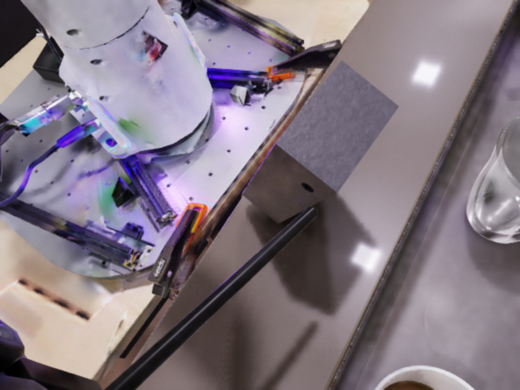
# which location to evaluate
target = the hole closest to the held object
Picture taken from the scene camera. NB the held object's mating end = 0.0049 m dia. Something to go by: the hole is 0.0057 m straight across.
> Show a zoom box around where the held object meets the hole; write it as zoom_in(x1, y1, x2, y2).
zoom_in(240, 160, 360, 280)
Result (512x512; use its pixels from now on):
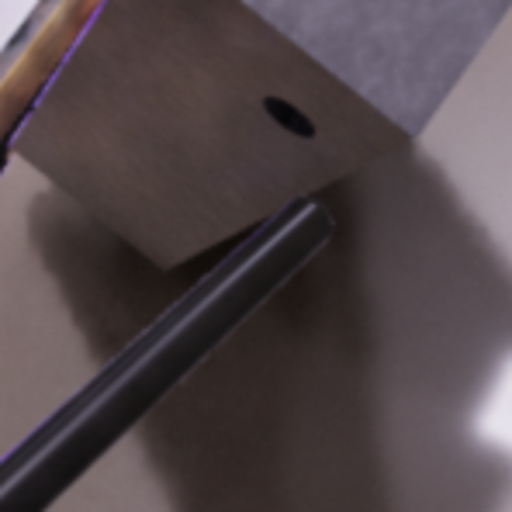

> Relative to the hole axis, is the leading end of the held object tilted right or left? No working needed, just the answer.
Right

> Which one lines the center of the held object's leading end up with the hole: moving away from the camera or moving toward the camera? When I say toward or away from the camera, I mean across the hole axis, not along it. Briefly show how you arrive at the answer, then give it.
Leading end at [317, 212], hole at [289, 117]
Gap along the axis ≈ 8.1 mm
Pushed straight in, it lands at [369, 140]
Its miss has a component of 28.5 px toward the camera
Scale that way ≈ 4.12 px/mm
Offset = 28.5 / 4.12 = 6.9 mm
So: Away

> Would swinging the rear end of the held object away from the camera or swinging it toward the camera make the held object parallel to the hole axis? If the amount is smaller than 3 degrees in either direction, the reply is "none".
Away

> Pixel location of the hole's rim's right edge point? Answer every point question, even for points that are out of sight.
[314, 135]

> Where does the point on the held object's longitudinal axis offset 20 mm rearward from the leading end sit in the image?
[157, 361]

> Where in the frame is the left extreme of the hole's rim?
[263, 98]

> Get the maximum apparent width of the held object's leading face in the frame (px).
54 px

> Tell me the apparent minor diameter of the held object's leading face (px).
27 px

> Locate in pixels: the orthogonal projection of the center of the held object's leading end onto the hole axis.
[238, 185]
